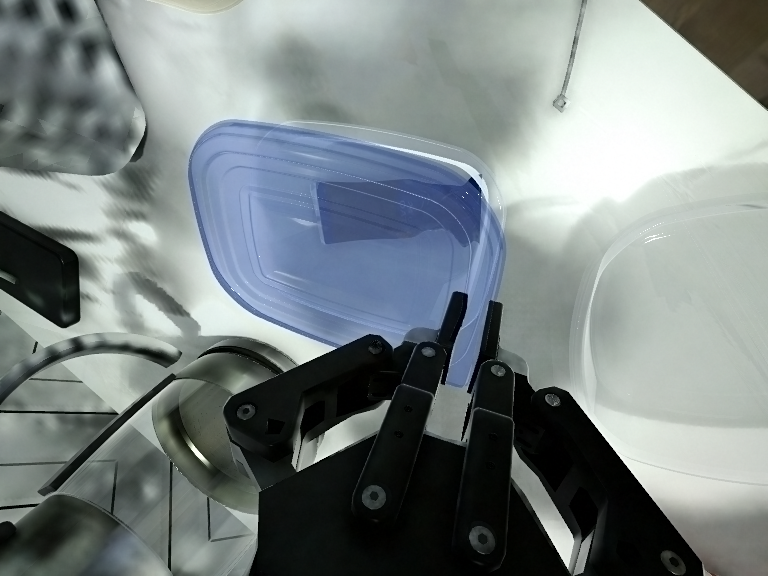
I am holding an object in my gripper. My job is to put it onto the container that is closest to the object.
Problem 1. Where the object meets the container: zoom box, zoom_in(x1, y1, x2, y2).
zoom_in(110, 0, 570, 460)
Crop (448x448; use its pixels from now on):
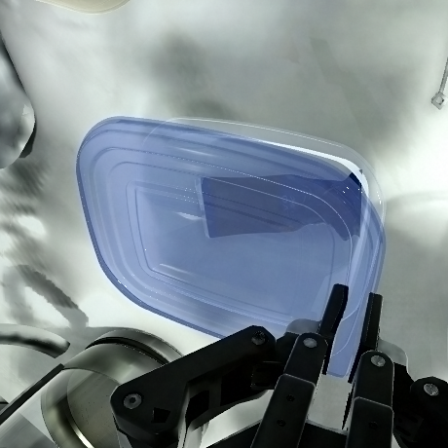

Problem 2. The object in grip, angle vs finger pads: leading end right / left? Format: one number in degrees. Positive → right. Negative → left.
4

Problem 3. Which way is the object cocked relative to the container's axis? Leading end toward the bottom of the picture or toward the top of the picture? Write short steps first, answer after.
Leading end at (216, 250)
10 mm back along its center line: (206, 261)
If it were straight, that would be at (207, 257)
The difference has a component of 4.2 px toward the bottom of the picture
At about 1.9 px/mm, that's 4.2 / 1.9 = 2.2 mm
Its tail end leans asin(2.2 / 10) = 13° that way, so its leading end points toward the top of the picture
Answer: Up

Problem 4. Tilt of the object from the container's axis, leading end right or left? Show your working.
Leading end at (216, 250)
10 mm back along its center line: (206, 261)
If it were straight, that would be at (207, 257)
The difference has a component of 0.9 px left
At about 1.83 px/mm, that's 0.9 / 1.83 = 0.5 mm
Its tail end leans asin(0.5 / 10) = 3° that way, so its leading end points right
Answer: Right
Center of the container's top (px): (243, 229)
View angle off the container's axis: 28 degrees
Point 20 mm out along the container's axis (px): (229, 239)
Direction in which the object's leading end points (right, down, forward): [0.38, -0.57, 0.73]
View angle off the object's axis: 44 degrees
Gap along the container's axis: 38.4 mm
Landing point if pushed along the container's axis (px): (245, 230)
